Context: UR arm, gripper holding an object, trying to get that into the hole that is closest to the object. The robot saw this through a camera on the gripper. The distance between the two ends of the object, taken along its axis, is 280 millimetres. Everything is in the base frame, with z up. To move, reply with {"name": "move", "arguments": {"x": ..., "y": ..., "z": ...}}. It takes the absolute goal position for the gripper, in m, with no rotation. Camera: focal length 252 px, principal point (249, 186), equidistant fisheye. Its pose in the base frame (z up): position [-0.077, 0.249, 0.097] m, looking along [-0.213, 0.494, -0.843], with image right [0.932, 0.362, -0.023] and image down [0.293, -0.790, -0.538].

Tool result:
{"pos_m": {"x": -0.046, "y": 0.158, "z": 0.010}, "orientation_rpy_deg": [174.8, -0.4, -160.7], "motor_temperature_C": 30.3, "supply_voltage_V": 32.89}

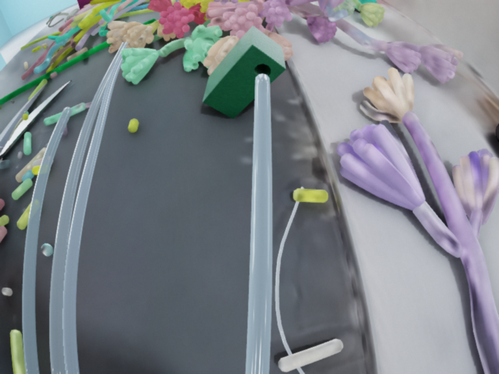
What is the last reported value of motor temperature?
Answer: 30.3 C
